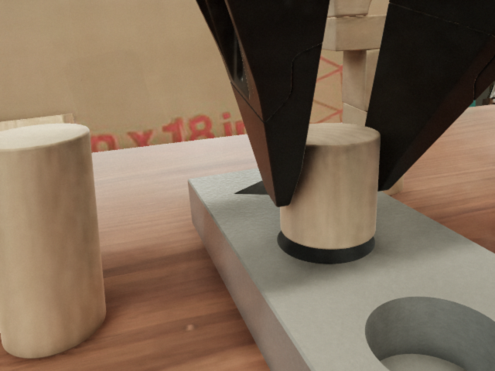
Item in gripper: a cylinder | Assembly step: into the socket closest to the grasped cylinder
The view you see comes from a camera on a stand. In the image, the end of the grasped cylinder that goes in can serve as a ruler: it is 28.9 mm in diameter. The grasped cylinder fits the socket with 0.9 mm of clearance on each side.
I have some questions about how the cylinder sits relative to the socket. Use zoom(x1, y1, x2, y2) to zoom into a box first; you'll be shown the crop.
zoom(250, 70, 480, 300)
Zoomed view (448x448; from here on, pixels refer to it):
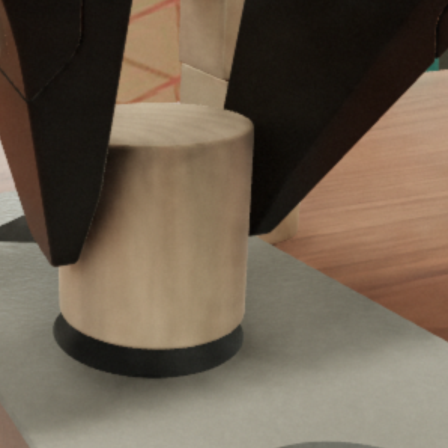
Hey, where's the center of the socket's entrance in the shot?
(146, 328)
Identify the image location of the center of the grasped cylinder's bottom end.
(150, 307)
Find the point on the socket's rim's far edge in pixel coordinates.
(146, 288)
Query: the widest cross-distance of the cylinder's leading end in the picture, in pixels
184
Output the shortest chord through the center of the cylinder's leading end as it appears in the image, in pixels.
79
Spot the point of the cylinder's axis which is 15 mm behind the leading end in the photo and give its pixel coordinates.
(152, 218)
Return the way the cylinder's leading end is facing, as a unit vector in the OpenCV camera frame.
[0.04, 0.94, 0.34]
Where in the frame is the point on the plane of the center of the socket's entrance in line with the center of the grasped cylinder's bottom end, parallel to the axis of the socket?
(149, 336)
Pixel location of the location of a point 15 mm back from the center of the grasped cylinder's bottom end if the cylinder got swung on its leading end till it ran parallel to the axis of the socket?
(151, 218)
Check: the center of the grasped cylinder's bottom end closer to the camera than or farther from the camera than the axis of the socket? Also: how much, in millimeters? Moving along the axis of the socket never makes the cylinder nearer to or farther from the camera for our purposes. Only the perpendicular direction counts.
2.5 mm closer
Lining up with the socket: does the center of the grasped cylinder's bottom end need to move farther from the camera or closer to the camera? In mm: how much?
2.5 mm farther
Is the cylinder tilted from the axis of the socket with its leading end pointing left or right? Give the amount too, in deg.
0°
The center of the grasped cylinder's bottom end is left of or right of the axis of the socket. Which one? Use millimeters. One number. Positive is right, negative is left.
0.6
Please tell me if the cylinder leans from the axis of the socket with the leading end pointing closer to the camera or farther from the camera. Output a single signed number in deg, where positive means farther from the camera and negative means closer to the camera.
-1
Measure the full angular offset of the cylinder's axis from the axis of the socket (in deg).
1
